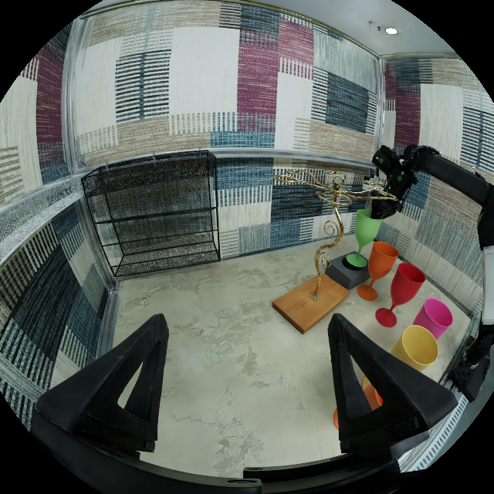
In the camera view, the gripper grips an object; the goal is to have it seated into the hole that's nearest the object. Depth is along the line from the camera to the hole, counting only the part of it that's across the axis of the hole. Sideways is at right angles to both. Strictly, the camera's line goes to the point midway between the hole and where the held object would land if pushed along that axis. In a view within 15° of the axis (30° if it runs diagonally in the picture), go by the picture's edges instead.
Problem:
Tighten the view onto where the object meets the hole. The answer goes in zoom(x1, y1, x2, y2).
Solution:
zoom(310, 190, 410, 290)
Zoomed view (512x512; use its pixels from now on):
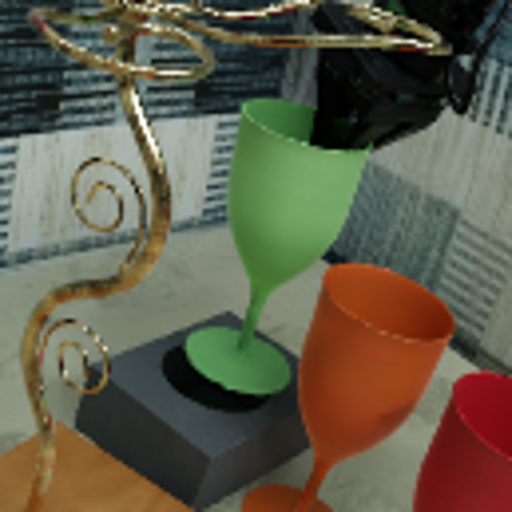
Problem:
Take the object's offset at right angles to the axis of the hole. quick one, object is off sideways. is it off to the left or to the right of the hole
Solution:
to the right
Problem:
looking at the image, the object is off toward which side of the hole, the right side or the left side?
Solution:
the right side
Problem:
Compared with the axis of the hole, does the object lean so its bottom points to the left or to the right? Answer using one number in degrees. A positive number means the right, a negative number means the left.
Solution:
+0.4
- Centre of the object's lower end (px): (237, 361)
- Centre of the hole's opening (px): (215, 376)
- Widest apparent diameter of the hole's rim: 114 px
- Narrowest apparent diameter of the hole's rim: 60 px
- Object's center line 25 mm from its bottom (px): (248, 328)
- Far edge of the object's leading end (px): (246, 336)
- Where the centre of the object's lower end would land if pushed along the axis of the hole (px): (232, 376)
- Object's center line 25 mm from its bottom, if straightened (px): (248, 329)
